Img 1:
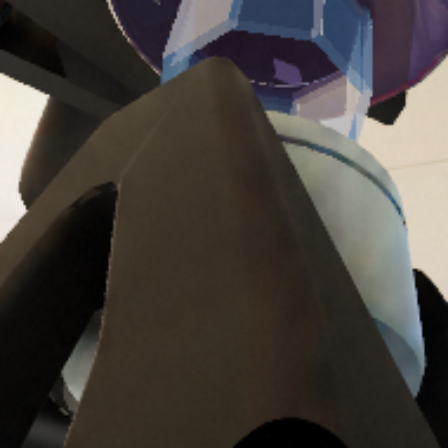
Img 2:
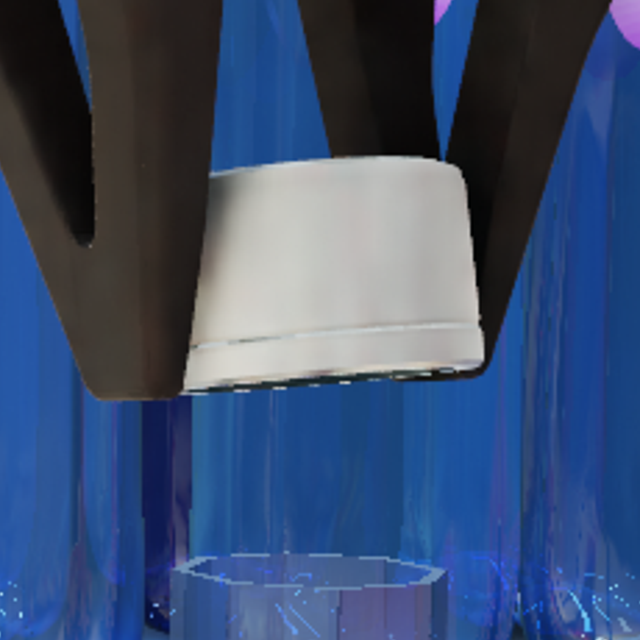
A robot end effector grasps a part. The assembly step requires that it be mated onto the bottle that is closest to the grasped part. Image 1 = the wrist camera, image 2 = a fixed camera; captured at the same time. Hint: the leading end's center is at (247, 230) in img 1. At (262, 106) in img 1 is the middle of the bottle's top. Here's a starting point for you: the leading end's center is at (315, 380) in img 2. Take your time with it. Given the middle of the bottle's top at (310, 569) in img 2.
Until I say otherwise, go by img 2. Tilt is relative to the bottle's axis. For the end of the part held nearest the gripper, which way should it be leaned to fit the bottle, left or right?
right

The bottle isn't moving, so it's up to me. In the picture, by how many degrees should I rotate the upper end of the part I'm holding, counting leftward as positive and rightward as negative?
-6°

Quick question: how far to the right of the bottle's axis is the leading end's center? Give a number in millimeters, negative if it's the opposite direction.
0.2

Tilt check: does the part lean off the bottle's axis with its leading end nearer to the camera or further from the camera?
Nearer

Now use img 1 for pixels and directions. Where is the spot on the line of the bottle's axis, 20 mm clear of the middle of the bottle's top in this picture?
(242, 243)

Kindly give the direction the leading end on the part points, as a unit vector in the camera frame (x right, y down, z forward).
[-0.03, -0.60, 0.80]

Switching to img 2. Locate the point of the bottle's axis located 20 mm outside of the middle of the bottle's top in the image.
(313, 361)

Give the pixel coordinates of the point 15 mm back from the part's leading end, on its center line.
(301, 225)

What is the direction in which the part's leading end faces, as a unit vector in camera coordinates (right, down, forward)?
[0.08, 1.00, -0.05]

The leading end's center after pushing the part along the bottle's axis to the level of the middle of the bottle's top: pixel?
(312, 569)

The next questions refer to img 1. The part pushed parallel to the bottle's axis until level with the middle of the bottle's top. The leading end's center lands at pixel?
(264, 108)

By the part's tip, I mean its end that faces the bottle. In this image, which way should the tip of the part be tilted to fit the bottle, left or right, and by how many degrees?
Right, 4 degrees

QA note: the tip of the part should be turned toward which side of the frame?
Right
